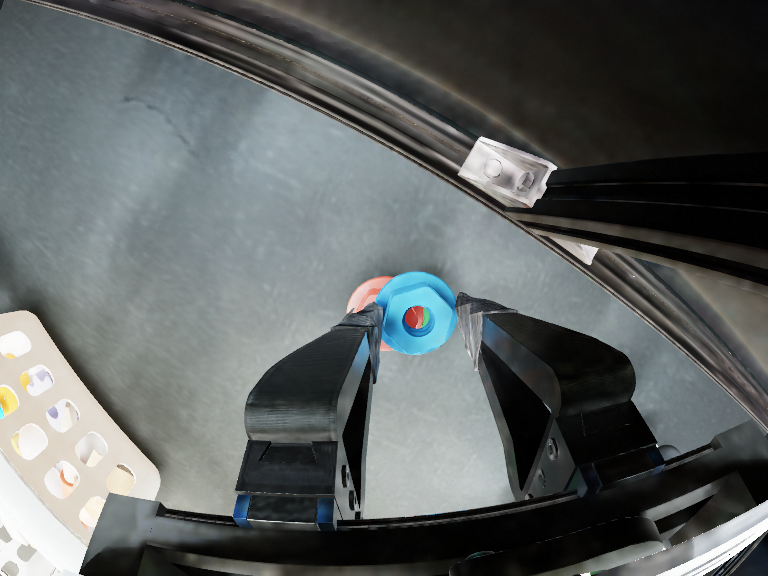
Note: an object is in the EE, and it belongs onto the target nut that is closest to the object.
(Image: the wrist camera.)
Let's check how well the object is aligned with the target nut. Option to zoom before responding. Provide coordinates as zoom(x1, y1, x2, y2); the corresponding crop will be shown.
zoom(290, 250, 510, 470)
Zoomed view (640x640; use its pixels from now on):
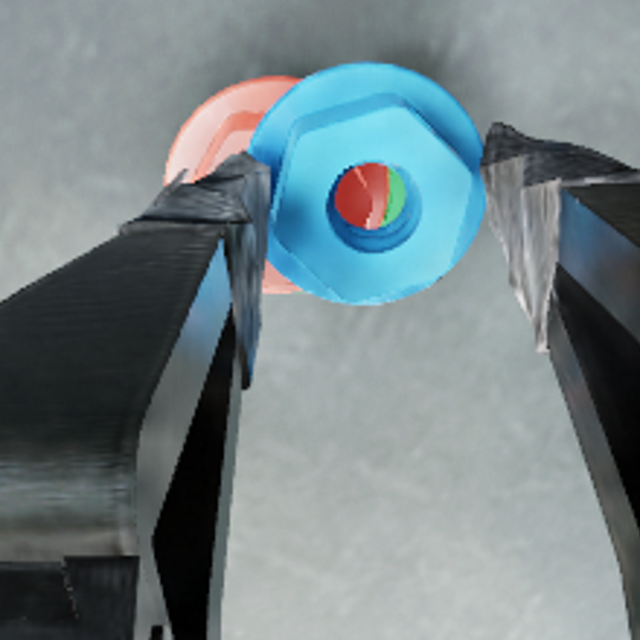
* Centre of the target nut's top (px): (280, 210)
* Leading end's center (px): (365, 184)
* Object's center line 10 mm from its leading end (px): (372, 201)
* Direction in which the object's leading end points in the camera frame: [-0.01, -0.16, 0.99]
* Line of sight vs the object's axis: 14°
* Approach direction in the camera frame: [-0.04, -0.22, 0.98]
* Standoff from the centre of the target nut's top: 0.0041 m
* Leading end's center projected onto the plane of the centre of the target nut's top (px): (361, 176)
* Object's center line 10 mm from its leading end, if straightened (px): (374, 206)
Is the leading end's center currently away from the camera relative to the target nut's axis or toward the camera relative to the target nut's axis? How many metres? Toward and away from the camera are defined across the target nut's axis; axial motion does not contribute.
Toward, 0.0017 m
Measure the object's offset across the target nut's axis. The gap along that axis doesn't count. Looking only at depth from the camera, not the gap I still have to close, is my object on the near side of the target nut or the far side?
It's on the near side.
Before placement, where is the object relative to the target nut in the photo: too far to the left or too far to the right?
It's too far to the right.
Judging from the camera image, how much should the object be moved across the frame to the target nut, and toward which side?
12.4 mm toward the left
